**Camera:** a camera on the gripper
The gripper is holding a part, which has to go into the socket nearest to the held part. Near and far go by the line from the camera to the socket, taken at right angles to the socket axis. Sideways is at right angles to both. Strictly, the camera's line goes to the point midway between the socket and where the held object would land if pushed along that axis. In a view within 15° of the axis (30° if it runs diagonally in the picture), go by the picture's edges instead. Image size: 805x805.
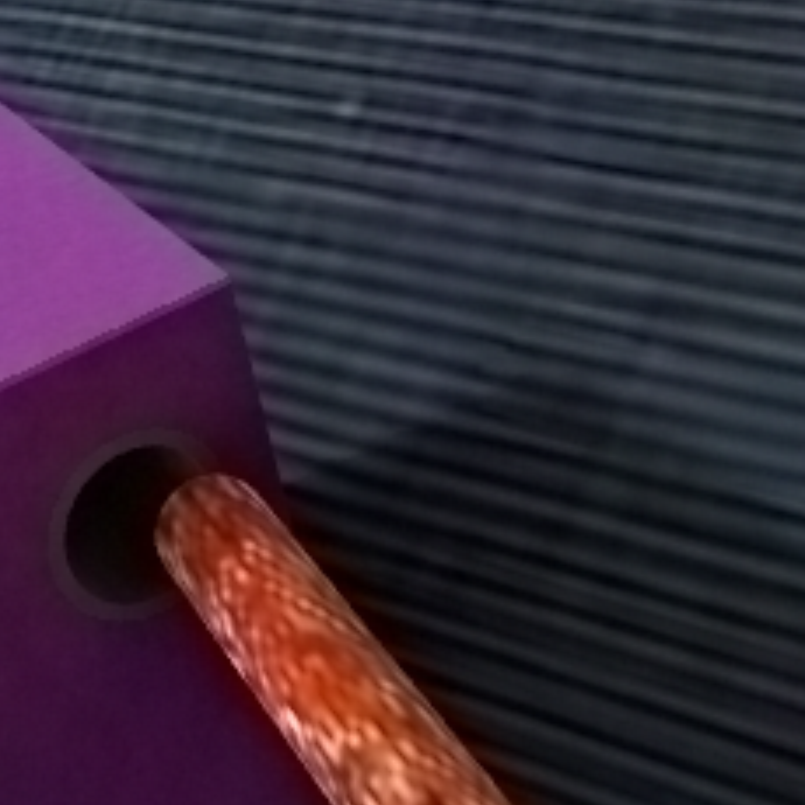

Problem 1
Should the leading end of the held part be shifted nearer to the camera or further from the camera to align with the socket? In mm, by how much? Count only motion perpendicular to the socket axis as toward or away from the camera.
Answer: nearer, 3.7 mm
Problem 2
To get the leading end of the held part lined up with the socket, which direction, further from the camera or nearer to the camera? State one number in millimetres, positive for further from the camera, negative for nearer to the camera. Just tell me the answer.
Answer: -3.7
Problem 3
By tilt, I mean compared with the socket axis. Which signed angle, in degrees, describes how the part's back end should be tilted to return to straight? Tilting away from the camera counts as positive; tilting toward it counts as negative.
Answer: +15°
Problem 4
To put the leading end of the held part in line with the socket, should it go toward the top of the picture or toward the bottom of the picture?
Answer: down
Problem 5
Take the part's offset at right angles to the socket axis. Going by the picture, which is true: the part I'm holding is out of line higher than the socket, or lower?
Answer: higher
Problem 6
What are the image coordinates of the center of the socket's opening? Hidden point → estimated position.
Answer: [140, 525]
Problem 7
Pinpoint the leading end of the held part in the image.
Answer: [210, 529]
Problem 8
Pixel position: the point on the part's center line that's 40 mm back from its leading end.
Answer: [368, 737]
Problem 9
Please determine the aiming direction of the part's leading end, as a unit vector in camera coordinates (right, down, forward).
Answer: [-0.16, -0.09, 0.98]
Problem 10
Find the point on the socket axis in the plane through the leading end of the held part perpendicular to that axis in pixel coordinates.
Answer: [151, 535]
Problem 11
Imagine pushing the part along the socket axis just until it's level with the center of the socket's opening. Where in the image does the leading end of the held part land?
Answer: [199, 519]
